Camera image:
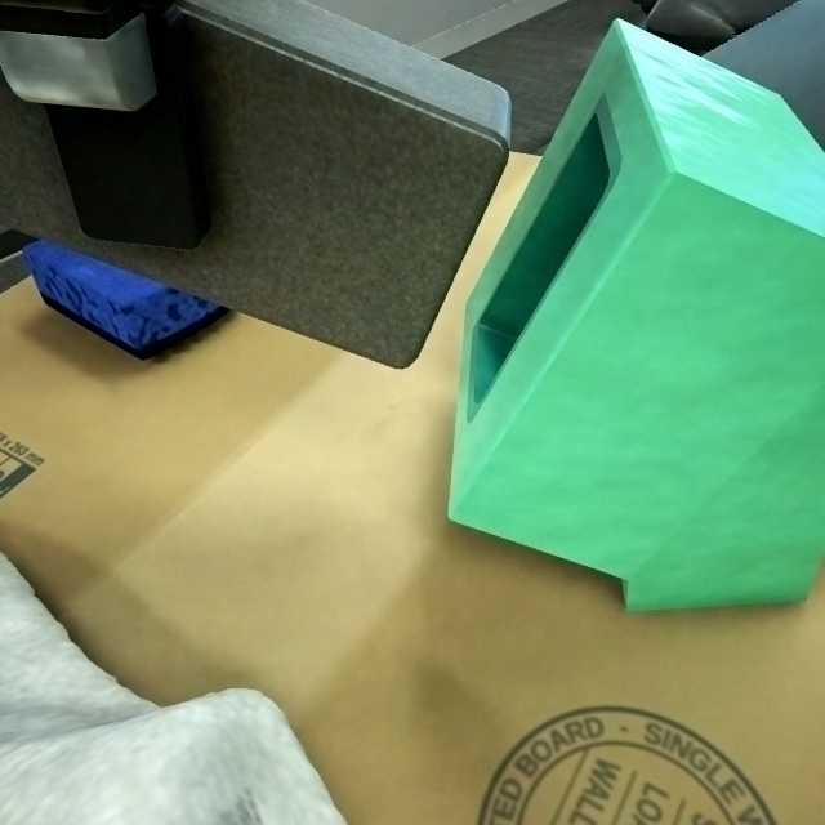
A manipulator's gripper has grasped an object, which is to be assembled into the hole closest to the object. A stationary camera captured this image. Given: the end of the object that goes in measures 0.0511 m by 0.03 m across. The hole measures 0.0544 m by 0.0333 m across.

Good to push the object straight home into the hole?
Yes. It's lined up and straight, so guide it straight in.

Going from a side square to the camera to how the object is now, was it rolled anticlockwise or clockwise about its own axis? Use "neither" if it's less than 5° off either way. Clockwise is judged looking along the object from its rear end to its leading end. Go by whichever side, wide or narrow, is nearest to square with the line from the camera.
Clockwise

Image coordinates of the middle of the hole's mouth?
(532, 266)

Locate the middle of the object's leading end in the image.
(462, 239)

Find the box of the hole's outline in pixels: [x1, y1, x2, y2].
[472, 108, 612, 414]

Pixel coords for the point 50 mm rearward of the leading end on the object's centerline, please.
(213, 143)

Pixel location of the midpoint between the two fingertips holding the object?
(187, 185)

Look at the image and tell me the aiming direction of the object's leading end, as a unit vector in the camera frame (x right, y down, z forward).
[0.93, 0.33, 0.14]

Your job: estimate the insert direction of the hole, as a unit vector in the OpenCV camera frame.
[0.93, 0.33, 0.17]

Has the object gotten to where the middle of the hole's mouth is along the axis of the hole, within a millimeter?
No

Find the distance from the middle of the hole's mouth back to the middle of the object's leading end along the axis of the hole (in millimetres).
14.9 mm

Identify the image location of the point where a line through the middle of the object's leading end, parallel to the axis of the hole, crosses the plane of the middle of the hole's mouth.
(531, 267)
